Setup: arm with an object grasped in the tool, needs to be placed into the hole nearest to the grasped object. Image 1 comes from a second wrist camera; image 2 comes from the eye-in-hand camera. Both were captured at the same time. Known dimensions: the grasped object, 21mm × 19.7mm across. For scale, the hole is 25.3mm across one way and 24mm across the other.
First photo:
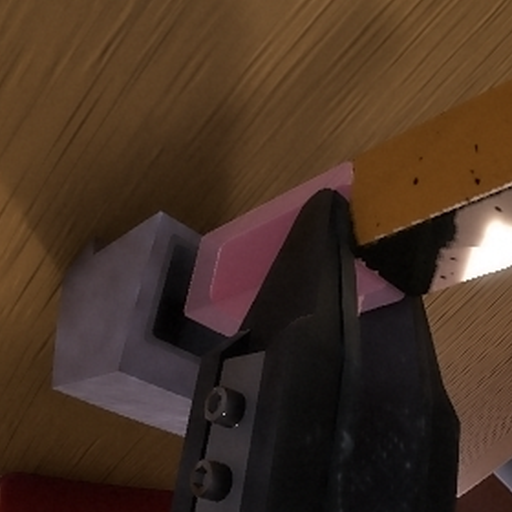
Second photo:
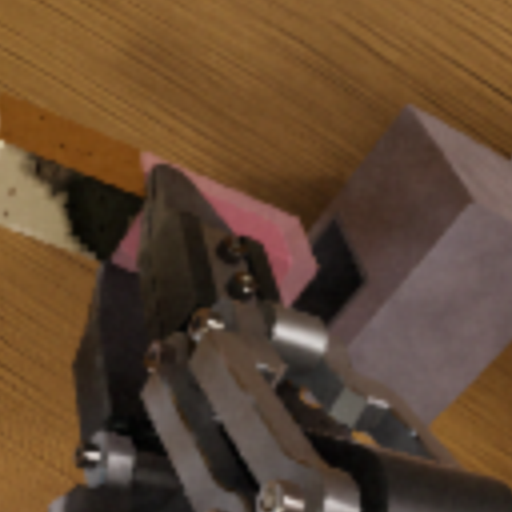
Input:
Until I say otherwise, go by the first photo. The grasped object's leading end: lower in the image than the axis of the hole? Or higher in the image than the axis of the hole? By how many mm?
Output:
2 mm higher
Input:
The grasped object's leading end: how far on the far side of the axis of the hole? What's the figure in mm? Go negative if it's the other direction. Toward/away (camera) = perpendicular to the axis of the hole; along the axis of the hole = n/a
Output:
0
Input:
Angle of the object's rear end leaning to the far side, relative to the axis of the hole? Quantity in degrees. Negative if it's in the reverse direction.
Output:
1
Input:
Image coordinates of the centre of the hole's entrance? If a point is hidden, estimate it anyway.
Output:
(203, 306)
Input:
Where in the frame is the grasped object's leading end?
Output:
(223, 292)
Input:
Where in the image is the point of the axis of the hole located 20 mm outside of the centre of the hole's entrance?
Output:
(256, 287)
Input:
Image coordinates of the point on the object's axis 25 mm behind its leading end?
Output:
(300, 261)
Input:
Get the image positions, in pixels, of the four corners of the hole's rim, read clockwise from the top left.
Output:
(175, 241), (247, 282), (231, 370), (151, 335)
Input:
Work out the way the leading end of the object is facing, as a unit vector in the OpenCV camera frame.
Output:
[-0.73, 0.32, 0.61]
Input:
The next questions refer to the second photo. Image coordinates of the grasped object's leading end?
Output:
(287, 271)
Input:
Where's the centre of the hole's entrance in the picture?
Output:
(321, 283)
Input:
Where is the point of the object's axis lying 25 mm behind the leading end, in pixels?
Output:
(202, 237)
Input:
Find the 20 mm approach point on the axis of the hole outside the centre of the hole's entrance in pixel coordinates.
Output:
(255, 257)
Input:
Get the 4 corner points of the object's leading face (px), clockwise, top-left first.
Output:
(300, 217), (321, 270), (274, 327), (257, 272)
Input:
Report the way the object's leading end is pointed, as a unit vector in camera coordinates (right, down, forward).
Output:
[0.84, 0.31, 0.45]
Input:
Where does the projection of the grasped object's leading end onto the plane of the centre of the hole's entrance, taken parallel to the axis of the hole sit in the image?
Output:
(317, 283)
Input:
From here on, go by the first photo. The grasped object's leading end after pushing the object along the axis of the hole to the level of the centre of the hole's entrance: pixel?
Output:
(200, 300)
